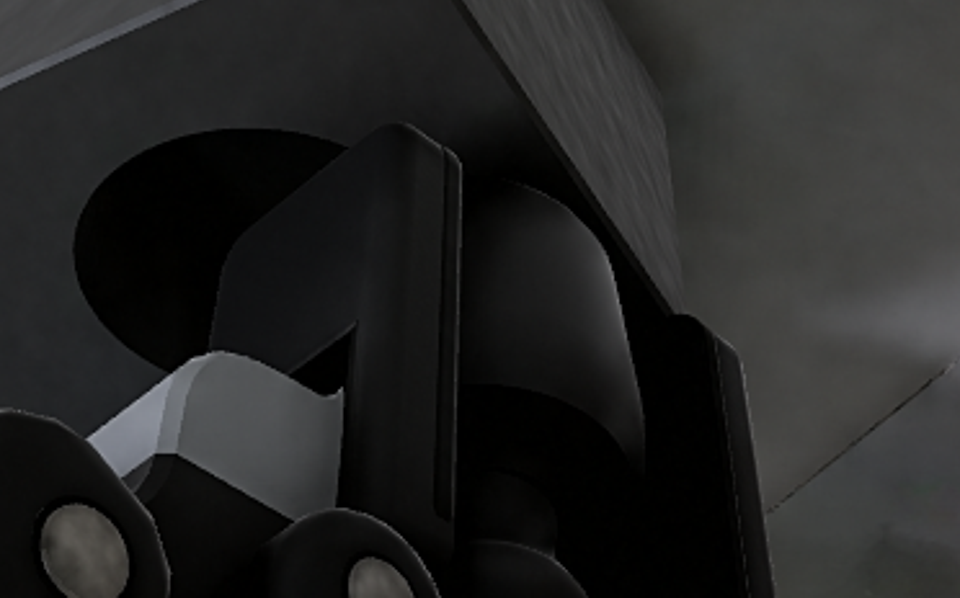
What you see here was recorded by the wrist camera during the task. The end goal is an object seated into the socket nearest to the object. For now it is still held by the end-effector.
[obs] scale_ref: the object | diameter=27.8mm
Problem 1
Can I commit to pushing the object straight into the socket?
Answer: No. Tilt the object's tail end 4° left and 5° away from the camera, pivoting on its leading end. Move the object 16 mm left. Then slide it straight in.
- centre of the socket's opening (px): (264, 271)
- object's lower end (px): (449, 297)
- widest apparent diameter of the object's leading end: 329 px
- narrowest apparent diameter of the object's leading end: 247 px
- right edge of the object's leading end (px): (611, 302)
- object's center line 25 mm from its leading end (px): (469, 535)
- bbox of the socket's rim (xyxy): [74, 128, 455, 396]
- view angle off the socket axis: 47°
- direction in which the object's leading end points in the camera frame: [-0.05, -0.53, 0.85]
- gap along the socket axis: 3 mm
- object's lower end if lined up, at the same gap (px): (261, 295)
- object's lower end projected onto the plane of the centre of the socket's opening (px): (449, 272)
